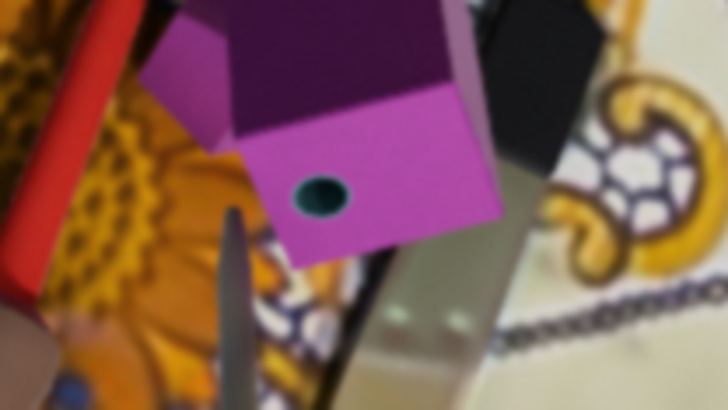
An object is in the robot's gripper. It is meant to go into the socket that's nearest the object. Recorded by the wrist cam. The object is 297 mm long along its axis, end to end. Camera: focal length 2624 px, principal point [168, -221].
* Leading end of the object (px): [233, 207]
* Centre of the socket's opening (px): [321, 196]
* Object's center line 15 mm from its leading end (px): [235, 289]
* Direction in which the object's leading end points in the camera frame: [0.00, -0.42, 0.91]
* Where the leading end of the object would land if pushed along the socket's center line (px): [233, 201]
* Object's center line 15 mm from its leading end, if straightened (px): [238, 308]
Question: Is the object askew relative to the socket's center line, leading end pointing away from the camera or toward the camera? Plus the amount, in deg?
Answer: Away, 10.0°
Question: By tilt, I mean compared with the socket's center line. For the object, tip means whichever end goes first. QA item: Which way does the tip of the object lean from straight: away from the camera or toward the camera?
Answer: The tip leans 10.0° away from the camera.
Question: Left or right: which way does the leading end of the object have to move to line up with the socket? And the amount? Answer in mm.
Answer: Right, 9.8 mm
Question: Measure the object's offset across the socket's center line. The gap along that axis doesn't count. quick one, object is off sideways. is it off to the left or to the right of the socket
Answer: to the left
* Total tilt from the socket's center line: 10.0°
